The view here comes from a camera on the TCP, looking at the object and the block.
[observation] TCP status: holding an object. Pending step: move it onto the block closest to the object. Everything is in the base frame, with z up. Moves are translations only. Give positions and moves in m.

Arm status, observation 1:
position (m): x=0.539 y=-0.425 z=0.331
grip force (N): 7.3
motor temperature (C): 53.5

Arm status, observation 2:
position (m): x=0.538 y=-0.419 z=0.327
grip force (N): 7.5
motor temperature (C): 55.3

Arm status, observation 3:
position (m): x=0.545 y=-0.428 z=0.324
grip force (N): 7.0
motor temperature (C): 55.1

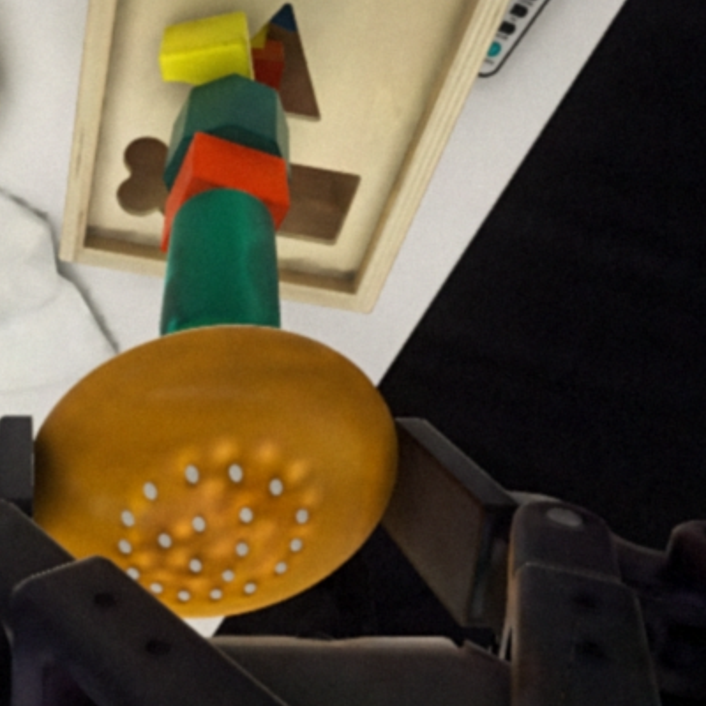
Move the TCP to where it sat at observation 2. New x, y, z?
x=0.538 y=-0.419 z=0.327
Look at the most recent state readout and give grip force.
7.0 N
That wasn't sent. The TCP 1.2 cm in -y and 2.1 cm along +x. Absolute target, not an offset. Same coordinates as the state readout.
x=0.566 y=-0.440 z=0.324
